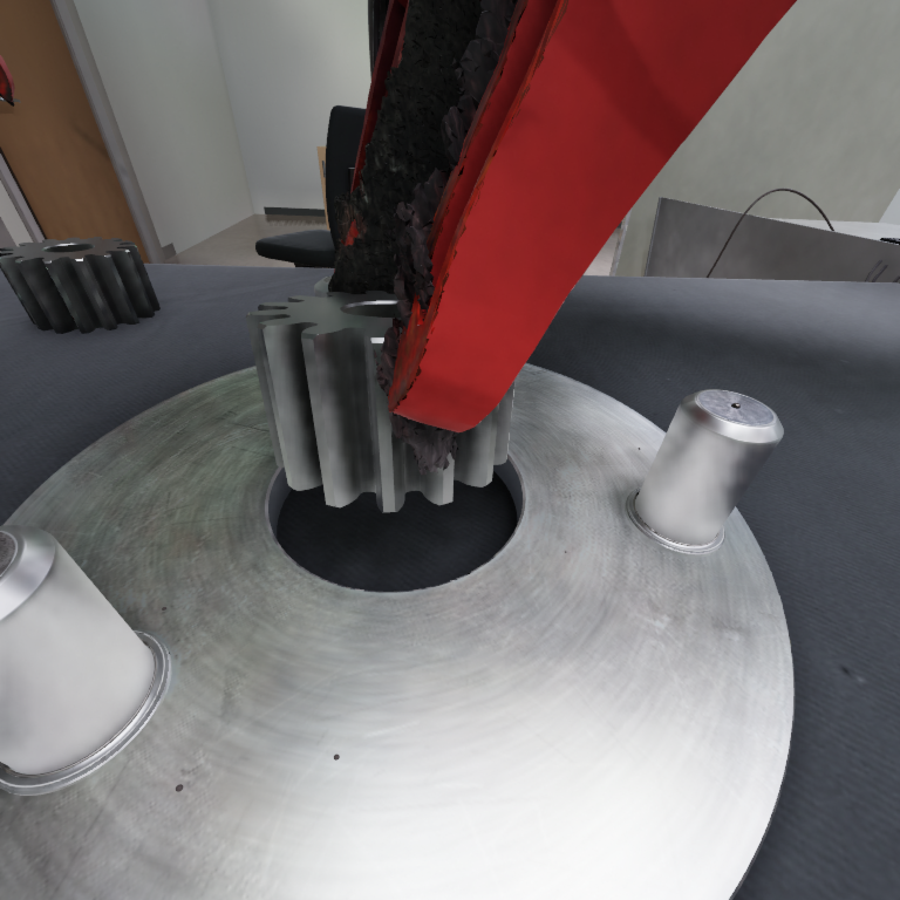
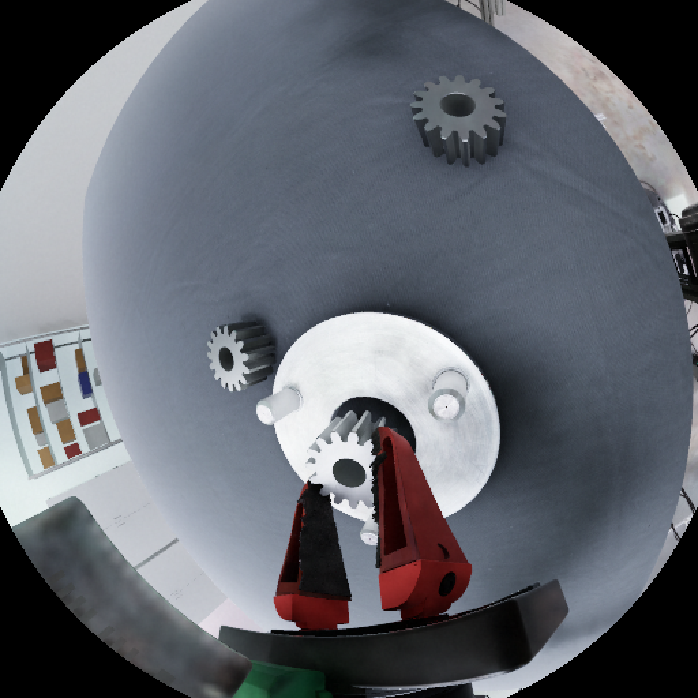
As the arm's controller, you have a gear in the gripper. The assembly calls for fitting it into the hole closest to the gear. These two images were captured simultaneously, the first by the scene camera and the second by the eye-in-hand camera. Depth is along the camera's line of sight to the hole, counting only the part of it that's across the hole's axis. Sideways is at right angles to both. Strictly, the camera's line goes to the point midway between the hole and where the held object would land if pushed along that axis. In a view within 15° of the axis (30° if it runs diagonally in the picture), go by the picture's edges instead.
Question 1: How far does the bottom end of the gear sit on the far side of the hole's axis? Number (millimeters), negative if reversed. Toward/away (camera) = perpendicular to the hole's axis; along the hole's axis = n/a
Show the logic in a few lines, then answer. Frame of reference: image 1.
Image 1: leading end at (395, 445), hole at (399, 480)
Image 2: leading end at (363, 447), hole at (370, 439)
Let g be the gap along the axis, d the offset away from image 1's camera, and s the offset to the right in image 1
s ≈ -0.4 mm
In image 1 it looks 6.7 mm out along the axis: 0.74 g + 0.67 d = 6.7
In image 2 it looks 5.4 mm out along the axis: 0.6 g - 0.68 d + 0.42 s = 5.4
Solving: g = 9.2 mm, d = -0.1 mm
=> -0.1

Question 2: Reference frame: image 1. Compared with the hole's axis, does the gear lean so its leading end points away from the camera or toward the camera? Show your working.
If it were straight, the gear would be seen about 53° from end-on
It's seen about 62° from end-on
Its tail end leans 62 - 53 = 9° away from the camera, so its leading end points toward the camera
=> Toward

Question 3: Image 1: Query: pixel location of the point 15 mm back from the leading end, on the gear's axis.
(392, 369)

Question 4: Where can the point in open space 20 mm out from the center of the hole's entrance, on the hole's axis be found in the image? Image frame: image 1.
(396, 396)

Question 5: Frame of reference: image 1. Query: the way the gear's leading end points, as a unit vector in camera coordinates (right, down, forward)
[-0.03, 0.88, 0.48]

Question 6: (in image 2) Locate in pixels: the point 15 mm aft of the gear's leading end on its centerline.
(355, 462)

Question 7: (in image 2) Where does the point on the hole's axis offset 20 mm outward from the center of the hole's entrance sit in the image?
(355, 459)

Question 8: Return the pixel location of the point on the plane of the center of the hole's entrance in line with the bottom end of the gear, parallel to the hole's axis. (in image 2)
(369, 439)

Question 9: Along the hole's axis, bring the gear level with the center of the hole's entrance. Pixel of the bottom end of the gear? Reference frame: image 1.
(397, 481)
